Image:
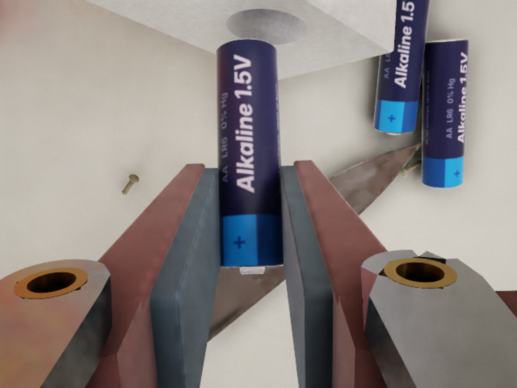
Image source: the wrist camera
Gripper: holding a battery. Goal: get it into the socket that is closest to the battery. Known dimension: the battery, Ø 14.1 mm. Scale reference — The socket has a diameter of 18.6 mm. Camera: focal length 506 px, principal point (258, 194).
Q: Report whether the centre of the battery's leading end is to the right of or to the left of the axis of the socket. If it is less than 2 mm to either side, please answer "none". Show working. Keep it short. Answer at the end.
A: Leading end at (246, 51), socket at (266, 28)
Gap along the axis ≈ 5.6 mm
Pushed straight in, it lands at (248, 27)
Its miss has a component of 18.3 px left
Scale that way ≈ 4.37 px/mm
Offset = 18.3 / 4.37 = 4.2 mm
Answer: left

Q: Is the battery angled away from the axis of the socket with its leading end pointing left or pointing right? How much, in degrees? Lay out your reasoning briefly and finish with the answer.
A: Leading end at (246, 51)
50 mm back along its center line: (252, 272)
If it were straight, that would be at (226, 271)
The difference has a component of 25.7 px right
At about 4.62 px/mm, that's 25.7 / 4.62 = 5.6 mm
Its back end leans asin(5.6 / 50) = 6° that way, so its leading end points left
Answer: left, 6 degrees

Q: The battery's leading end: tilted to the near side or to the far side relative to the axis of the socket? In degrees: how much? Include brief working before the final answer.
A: If it were straight, the battery would be seen about 69° from end-on
It's seen about 66° from end-on
Its back end leans 69 - 66 = 3° to the near side, so its leading end points to the far side
Answer: far side, 3 degrees
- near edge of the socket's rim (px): (269, 9)
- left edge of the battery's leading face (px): (215, 51)
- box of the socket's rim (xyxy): [226, 8, 307, 44]
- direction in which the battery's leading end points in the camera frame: [-0.03, -0.99, 0.14]
